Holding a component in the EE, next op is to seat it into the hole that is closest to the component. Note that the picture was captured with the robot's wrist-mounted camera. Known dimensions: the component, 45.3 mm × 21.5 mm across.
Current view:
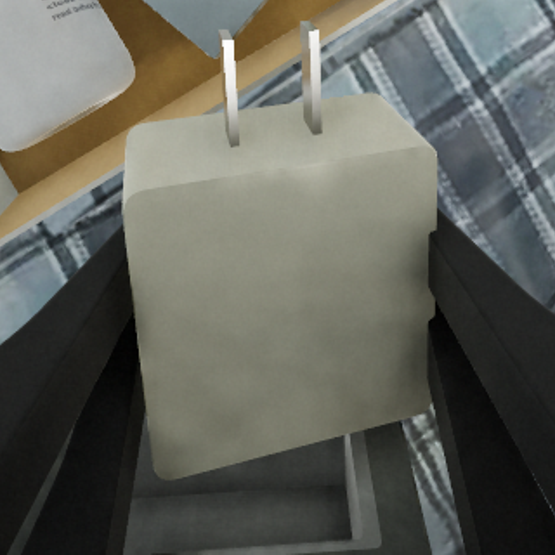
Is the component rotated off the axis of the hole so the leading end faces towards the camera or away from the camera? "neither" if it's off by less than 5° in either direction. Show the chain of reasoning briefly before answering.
If it were straight, the component would be seen about 40° from end-on
It's seen about 43° from end-on
Its tail end leans 43 - 40 = 3° away from the camera, so its leading end points towards the camera
So: neither

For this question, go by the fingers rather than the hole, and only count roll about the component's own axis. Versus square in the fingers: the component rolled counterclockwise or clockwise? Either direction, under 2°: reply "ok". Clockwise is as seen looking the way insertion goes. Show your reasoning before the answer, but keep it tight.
Across its leading end, its midline runs from [156, 422] to [404, 362]
Square in the fingers, that would run from [159, 397] to [413, 385]
So it's rolled about 12° counterclockwise
So: Counterclockwise

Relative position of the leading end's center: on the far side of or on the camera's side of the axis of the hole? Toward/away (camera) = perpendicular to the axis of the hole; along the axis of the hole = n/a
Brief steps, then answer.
Leading end at [286, 391], hole at [217, 470]
Gap along the axis ≈ 13.0 mm
Pushed straight in, it lands at [289, 447]
Its miss has a component of 12.0 px away from the camera
Scale that way ≈ 5.71 px/mm
Offset = 12.0 / 5.71 = 2.1 mm
So: Far side

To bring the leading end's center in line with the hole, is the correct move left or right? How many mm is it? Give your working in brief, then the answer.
Leading end at [286, 391], hole at [217, 470]
Gap along the axis ≈ 13.0 mm
Pushed straight in, it lands at [289, 447]
Its miss has a component of 73.3 px right
Scale that way ≈ 5.69 px/mm
Offset = 73.3 / 5.69 = 12.9 mm
So: 12.9 mm left

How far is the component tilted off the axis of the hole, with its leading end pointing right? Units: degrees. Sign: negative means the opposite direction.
0

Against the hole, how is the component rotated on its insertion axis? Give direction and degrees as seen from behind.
Anticlockwise 11°

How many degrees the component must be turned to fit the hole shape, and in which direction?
11° clockwise

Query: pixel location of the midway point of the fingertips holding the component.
[282, 228]

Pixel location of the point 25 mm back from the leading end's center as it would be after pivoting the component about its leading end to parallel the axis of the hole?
[280, 272]
